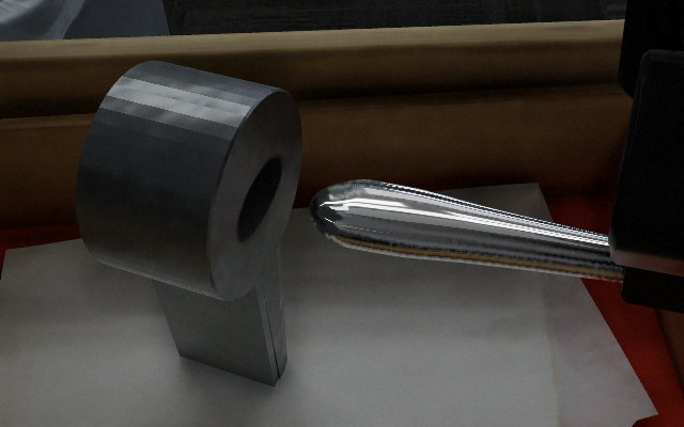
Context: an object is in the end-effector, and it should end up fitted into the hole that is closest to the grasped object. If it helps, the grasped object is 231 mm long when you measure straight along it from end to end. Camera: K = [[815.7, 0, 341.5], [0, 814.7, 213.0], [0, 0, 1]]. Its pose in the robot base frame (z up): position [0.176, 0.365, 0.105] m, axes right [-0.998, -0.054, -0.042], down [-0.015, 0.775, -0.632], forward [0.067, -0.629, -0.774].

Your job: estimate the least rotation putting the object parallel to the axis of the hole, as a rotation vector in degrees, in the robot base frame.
[-2, -5, 0]

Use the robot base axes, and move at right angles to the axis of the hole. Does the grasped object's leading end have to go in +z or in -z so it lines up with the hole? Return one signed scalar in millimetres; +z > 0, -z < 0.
3

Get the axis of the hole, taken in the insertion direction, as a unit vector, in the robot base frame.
[0.95, -0.30, 0.00]

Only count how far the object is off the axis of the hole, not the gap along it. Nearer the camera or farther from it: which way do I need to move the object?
Nearer the camera.

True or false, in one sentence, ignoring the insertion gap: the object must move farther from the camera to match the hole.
False, it must not move farther from the camera.

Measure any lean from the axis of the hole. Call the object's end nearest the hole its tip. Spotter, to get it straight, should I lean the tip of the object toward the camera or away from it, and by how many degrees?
Toward the camera, 4.2°

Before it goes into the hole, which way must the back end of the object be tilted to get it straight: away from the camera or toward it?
The back end must be tilted 4.2° away from the camera.
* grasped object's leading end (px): [311, 203]
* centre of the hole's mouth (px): [260, 196]
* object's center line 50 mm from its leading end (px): [503, 242]
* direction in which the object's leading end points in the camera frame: [-0.93, -0.19, 0.32]
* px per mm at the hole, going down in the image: 3.9
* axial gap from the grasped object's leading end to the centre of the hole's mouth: 12 mm
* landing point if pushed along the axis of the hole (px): [268, 192]
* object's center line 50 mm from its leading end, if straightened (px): [502, 254]
